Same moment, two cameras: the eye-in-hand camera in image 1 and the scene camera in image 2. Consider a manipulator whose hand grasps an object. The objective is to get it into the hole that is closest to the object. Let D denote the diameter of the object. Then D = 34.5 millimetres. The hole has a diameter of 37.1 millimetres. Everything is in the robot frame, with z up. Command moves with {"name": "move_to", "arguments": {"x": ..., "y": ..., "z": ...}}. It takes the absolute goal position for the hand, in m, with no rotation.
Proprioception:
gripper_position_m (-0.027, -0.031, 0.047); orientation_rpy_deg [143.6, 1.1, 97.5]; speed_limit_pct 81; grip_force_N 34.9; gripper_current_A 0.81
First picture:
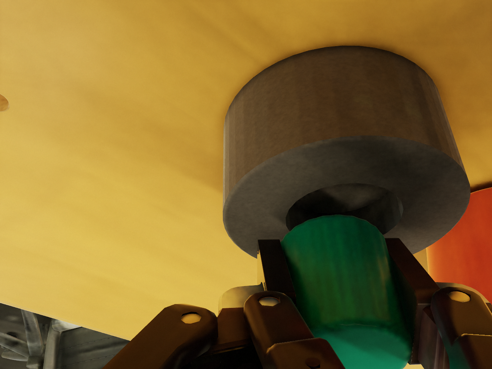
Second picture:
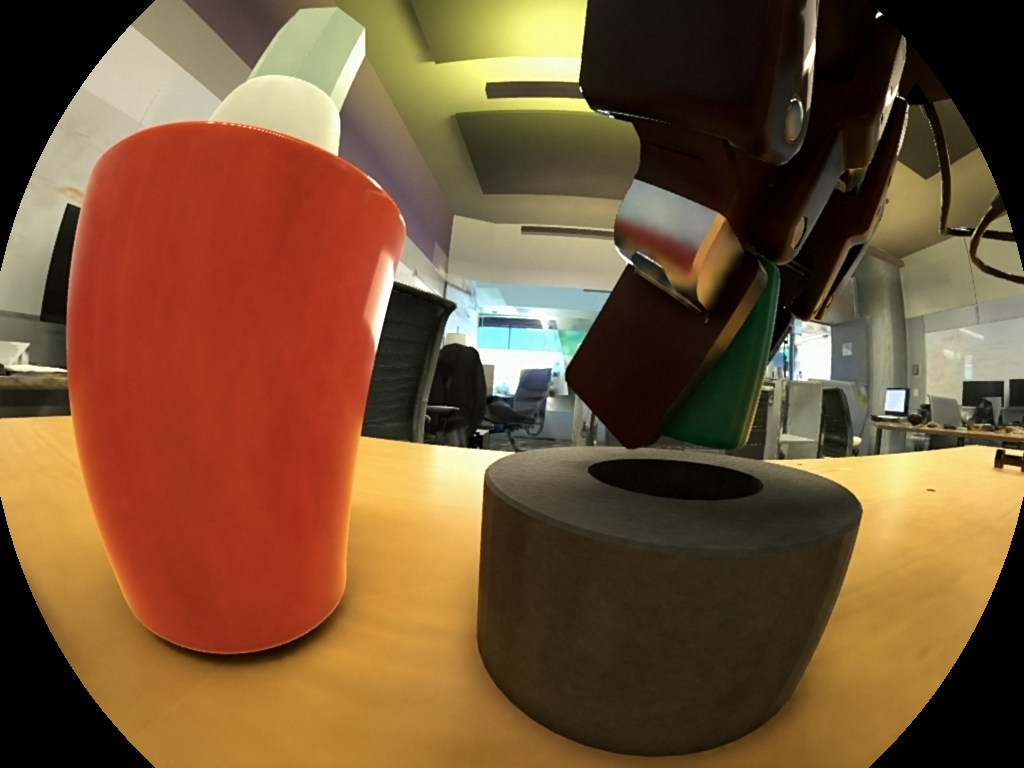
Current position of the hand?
(-0.027, -0.031, 0.047)

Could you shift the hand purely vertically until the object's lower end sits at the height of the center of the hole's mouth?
{"name": "move_to", "arguments": {"x": -0.027, "y": -0.031, "z": 0.037}}
